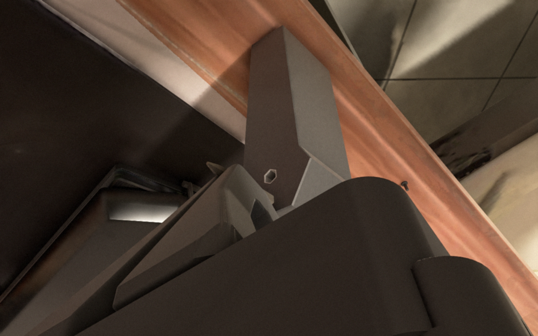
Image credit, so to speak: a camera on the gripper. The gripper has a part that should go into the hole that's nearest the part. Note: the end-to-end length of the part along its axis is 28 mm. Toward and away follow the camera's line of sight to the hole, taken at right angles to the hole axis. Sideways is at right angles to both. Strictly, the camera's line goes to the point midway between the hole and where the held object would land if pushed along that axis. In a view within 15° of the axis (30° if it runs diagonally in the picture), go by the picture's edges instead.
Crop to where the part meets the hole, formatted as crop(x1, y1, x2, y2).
crop(180, 160, 310, 290)
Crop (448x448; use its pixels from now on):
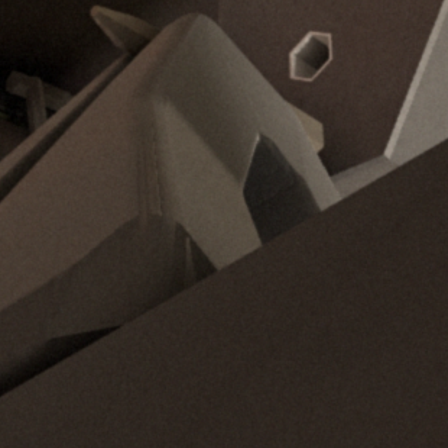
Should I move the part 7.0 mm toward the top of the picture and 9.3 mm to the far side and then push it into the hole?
Not yet. Swing the part's tail end 3° to the far side, pivoting on its leading end. Then make that move, and push it straight in.
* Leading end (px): (305, 142)
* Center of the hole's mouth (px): (310, 56)
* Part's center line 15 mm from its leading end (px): (199, 75)
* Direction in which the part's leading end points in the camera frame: [0.60, 0.42, 0.68]
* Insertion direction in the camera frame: [0.63, 0.43, 0.65]
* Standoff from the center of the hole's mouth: 3.0 mm
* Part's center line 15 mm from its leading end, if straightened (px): (194, 74)
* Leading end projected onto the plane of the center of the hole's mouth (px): (326, 154)
